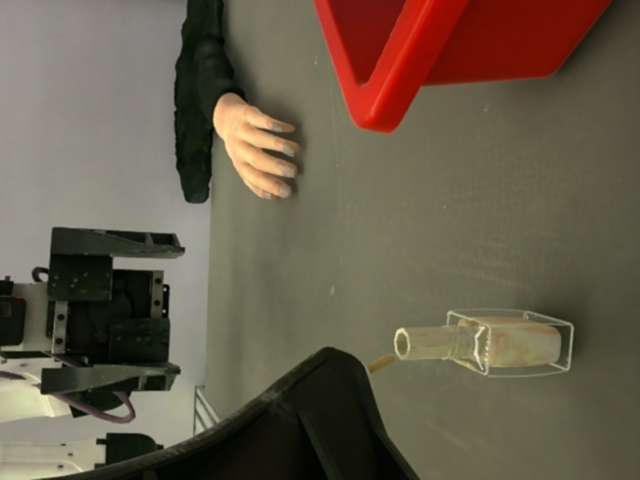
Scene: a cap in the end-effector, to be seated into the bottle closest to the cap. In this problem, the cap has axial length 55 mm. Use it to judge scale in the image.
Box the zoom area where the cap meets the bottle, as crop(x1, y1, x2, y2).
crop(320, 300, 420, 400)
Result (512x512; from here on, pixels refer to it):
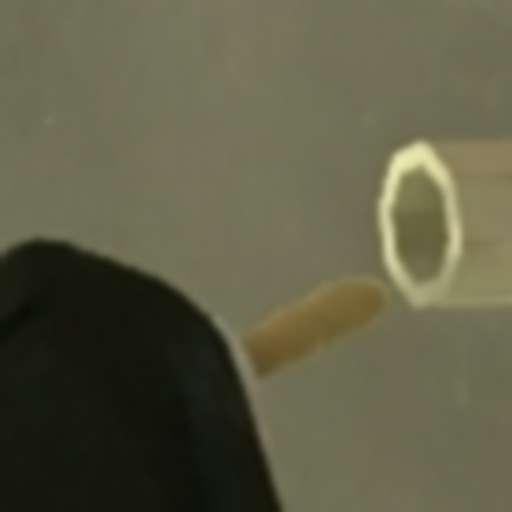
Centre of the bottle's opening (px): [419, 224]
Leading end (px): [373, 291]
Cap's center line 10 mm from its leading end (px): [300, 331]
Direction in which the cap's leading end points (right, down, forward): [0.58, -0.09, 0.81]
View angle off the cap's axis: 33°
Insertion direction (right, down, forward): [0.93, 0.04, 0.35]
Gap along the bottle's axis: 3 mm
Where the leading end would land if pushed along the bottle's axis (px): [406, 290]
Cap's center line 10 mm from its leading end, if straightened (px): [240, 297]
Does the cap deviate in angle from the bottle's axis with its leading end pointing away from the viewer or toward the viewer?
Away
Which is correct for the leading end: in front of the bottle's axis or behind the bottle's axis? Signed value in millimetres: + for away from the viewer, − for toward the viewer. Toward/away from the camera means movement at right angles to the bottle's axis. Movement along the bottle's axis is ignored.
2
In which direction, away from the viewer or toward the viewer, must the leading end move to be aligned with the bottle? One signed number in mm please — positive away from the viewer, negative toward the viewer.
-2
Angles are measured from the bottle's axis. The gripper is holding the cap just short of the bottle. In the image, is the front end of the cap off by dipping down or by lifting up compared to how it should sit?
up
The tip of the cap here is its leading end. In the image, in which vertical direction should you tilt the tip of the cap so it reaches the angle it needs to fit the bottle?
Down
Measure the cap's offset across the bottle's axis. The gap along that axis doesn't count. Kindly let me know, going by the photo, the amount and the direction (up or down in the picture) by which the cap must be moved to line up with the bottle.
Up, 4 mm
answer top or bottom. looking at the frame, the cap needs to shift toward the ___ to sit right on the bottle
top
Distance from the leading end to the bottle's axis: 5 mm
